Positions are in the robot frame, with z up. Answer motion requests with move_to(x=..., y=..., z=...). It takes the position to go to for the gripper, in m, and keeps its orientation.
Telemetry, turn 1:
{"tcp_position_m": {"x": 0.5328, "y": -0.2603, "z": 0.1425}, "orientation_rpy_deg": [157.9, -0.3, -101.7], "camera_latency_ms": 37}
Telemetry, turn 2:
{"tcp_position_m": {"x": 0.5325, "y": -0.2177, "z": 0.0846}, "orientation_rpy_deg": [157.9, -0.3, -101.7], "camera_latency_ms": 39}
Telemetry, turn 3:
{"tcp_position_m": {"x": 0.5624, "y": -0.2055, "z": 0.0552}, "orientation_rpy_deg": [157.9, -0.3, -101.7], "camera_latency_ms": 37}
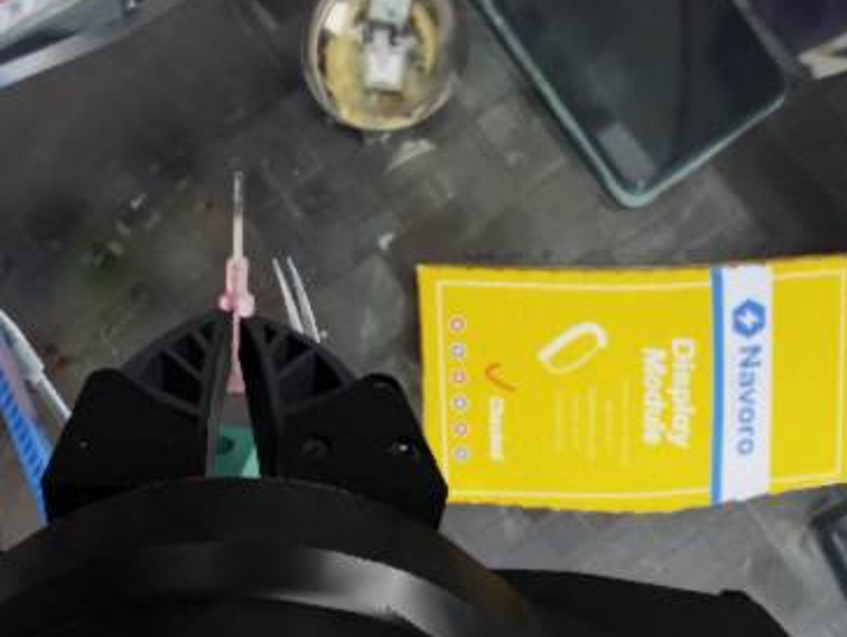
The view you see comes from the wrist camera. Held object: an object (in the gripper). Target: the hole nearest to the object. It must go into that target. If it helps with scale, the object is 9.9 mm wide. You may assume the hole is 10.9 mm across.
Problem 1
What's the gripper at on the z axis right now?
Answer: 0.0552 m
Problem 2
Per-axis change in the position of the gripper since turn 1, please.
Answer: {"x": 0.0296, "y": 0.0548, "z": -0.0873}
